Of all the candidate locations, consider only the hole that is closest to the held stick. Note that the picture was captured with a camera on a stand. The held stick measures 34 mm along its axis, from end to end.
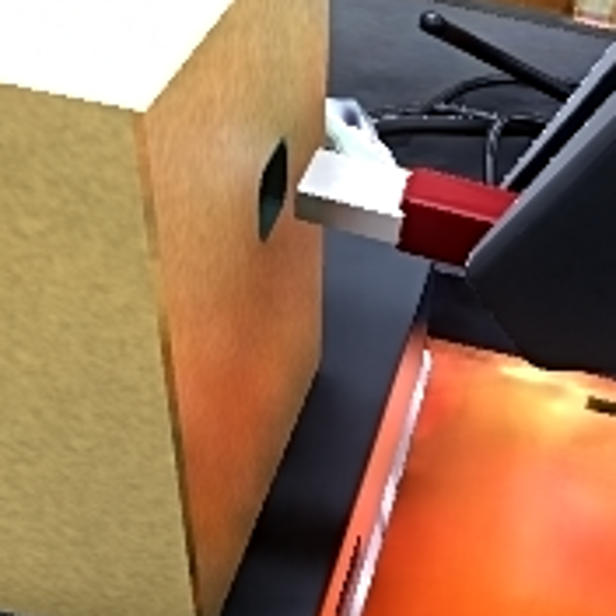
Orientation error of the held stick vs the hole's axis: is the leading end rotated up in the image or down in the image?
Up

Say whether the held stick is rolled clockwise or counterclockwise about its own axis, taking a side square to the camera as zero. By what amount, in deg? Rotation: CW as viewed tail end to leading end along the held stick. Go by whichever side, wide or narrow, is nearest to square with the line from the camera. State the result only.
Counterclockwise, 35 deg

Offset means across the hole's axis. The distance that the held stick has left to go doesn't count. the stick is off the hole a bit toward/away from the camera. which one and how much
away, 2 mm

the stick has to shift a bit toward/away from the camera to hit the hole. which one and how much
toward, 2 mm
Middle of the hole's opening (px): (273, 189)
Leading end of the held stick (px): (305, 182)
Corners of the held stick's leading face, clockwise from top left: (317, 146), (314, 176), (292, 219), (295, 188)
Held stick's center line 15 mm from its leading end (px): (452, 220)
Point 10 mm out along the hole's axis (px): (374, 210)
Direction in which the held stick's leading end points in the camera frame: [-0.97, -0.24, -0.05]
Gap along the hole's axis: 2 mm
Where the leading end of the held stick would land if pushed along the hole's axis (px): (280, 177)
